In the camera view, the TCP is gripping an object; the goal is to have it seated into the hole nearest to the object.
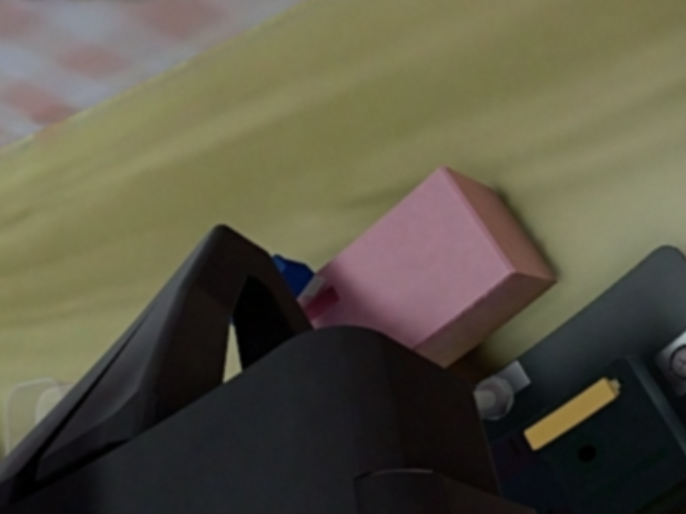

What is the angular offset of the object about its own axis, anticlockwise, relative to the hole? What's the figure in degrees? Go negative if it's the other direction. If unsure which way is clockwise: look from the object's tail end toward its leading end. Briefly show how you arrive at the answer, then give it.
Across its leading end, its midline runs from [290, 325] to [325, 279]
Matched to the hole, that would run from [286, 318] to [329, 285]
So it's rolled about 17° anticlockwise
Answer: 17

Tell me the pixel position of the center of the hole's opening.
[306, 315]

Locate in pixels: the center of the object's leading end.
[307, 302]

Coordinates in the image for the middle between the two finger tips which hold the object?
[238, 243]

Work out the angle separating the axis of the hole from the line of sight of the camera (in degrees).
37

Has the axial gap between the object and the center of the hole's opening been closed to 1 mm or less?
Yes
